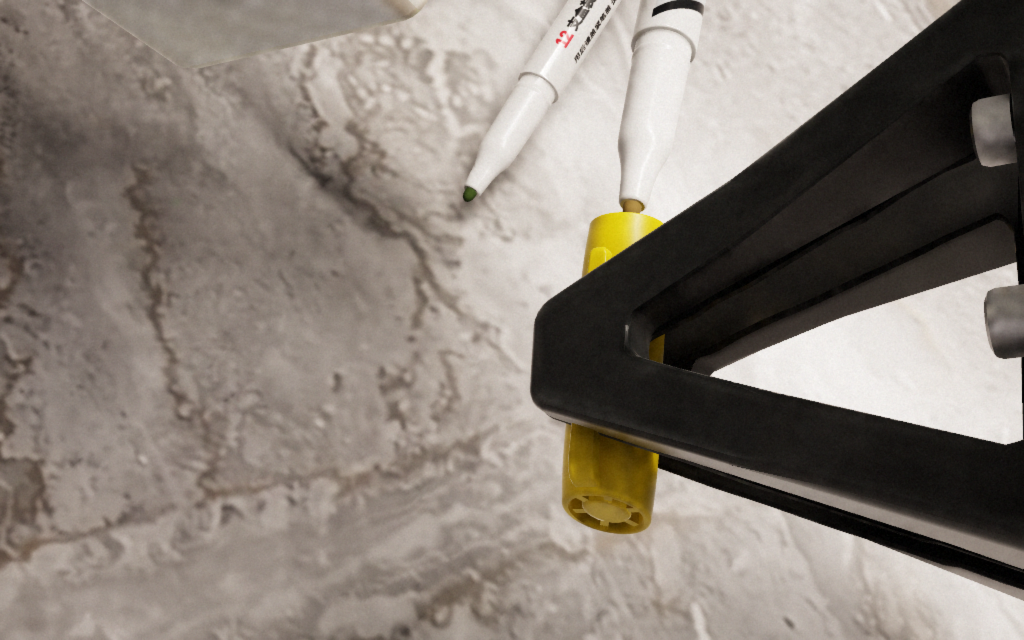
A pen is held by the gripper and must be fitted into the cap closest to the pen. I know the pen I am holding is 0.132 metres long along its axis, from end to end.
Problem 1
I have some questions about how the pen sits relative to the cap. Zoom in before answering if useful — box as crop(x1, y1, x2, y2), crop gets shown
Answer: crop(500, 0, 780, 280)
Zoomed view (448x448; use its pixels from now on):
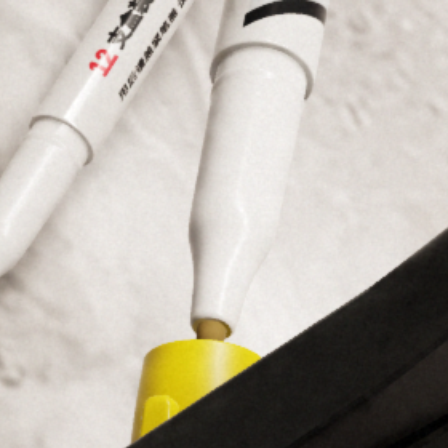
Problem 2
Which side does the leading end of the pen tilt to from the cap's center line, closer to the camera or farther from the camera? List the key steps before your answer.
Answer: Leading end at (207, 353)
30 mm back along its center line: (257, 97)
If it were straight, that would be at (229, 57)
The difference has a component of 32.7 px farther from the camera
At about 5.8 px/mm, that's 32.7 / 5.8 = 5.6 mm
Its rear end leans asin(5.6 / 30) = 11° that way, so its leading end points closer to the camera
Final answer: closer
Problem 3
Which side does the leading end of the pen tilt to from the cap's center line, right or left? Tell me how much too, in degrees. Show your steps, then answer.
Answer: Leading end at (207, 353)
30 mm back along its center line: (257, 97)
If it were straight, that would be at (229, 57)
The difference has a component of 31.4 px right
At about 10.75 px/mm, that's 31.4 / 10.75 = 2.9 mm
Its rear end leans asin(2.9 / 30) = 6° that way, so its leading end points left
Final answer: left, 6°
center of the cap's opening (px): (205, 364)
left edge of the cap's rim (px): (150, 361)
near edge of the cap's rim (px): (207, 342)
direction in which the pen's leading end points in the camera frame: [-0.21, 0.85, -0.49]
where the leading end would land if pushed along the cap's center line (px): (206, 365)
